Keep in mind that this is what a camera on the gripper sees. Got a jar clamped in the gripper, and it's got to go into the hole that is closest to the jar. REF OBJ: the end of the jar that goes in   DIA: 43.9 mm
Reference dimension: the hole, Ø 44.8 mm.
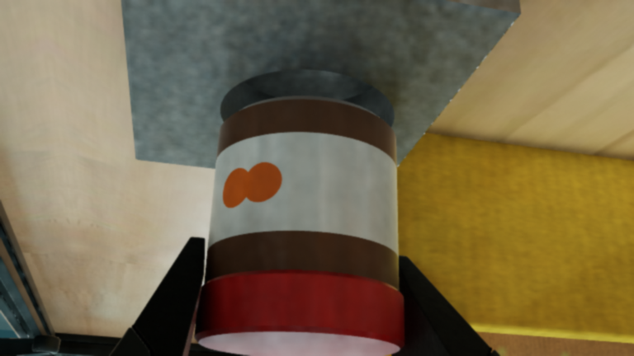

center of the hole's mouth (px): [307, 118]
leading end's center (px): [307, 135]
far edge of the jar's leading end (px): [306, 168]
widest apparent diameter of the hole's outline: 174 px
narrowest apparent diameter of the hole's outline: 86 px
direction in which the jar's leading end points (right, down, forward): [0.03, -0.93, 0.38]
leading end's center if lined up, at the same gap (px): [306, 140]
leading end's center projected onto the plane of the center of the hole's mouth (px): [308, 112]
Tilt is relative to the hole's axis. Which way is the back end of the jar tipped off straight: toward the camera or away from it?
The back end is tipped away from the camera.
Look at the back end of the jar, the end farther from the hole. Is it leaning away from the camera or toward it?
Away
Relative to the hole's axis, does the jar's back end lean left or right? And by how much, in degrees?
0°
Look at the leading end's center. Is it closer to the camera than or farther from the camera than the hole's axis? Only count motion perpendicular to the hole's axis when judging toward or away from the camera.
closer
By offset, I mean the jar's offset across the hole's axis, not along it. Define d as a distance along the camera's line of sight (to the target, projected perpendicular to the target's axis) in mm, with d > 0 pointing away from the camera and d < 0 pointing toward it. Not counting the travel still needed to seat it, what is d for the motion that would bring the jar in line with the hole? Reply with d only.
2.9
